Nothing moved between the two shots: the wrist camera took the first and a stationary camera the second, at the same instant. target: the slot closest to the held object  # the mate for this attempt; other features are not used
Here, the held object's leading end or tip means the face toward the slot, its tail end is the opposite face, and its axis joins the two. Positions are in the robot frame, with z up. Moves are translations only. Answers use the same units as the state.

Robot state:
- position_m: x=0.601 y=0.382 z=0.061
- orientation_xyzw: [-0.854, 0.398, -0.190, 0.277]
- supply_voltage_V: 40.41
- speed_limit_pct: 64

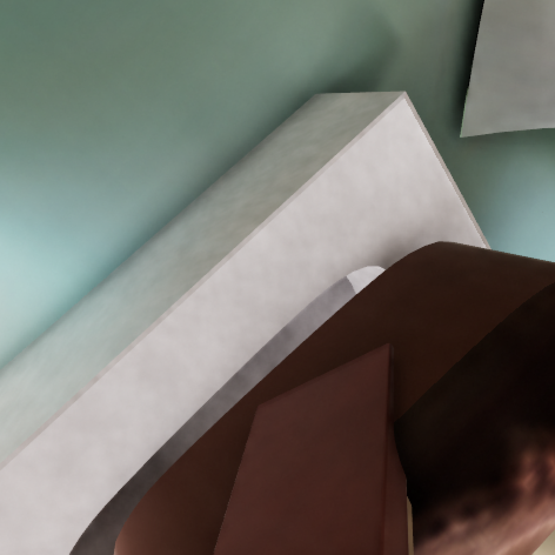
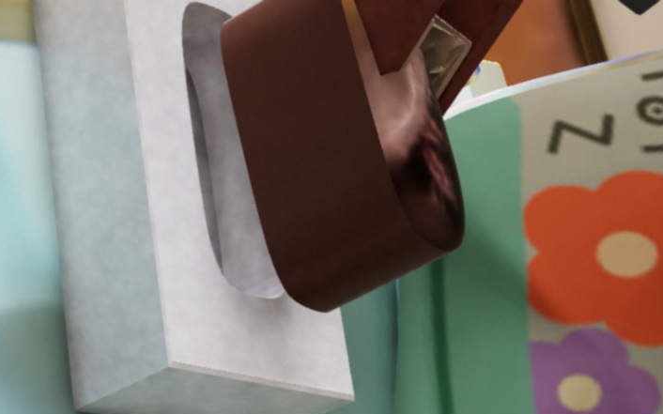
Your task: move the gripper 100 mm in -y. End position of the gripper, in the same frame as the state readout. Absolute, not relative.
x=0.601 y=0.282 z=0.061
